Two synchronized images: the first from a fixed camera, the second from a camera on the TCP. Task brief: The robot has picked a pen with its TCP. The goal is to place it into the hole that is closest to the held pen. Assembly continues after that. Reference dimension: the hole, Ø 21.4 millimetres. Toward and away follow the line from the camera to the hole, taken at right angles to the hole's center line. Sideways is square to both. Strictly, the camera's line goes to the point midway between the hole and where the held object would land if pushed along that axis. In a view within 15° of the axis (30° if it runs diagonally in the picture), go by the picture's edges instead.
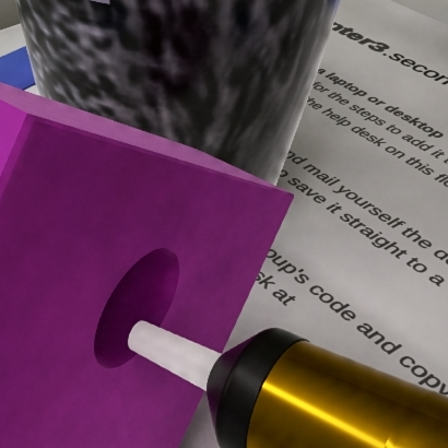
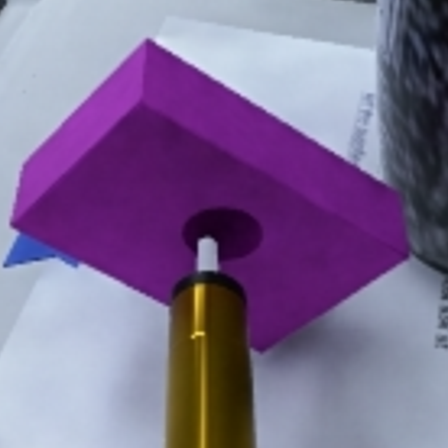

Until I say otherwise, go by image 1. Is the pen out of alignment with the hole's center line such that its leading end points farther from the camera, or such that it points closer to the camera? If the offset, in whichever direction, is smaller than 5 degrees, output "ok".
Farther
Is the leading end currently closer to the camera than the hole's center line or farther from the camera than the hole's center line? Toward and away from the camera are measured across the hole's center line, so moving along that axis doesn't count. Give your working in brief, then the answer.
Image 1: leading end at (137, 335), hole at (138, 308)
Image 2: leading end at (207, 244), hole at (222, 234)
Let g be the gap along the axis, d the offset away from image 1's camera, and s the offset downward in image 1
s ≈ 3.6 mm
In image 1 it looks 2.0 mm out along the axis: 0.91 g + 0.42 d - 0.01 s = 2.0
In image 2 it looks -4.0 mm across the axis (right is positive): 0.57 d - 0.82 s = -4.0
Solving: g = 3.1 mm, d = -1.8 mm
Answer: Closer
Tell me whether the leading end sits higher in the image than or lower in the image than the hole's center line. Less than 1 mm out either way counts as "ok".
Lower
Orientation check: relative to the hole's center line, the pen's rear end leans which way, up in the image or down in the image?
Up
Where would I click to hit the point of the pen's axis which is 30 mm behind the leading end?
(317, 423)
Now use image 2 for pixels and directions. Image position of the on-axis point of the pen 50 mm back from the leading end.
(209, 392)
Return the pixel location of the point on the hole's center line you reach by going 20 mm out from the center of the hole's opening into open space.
(222, 295)
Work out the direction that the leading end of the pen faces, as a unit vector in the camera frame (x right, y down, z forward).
[0.05, -0.54, 0.84]
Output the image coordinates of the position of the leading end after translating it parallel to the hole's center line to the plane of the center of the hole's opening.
(207, 235)
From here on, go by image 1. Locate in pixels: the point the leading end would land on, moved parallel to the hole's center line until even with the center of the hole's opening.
(122, 325)
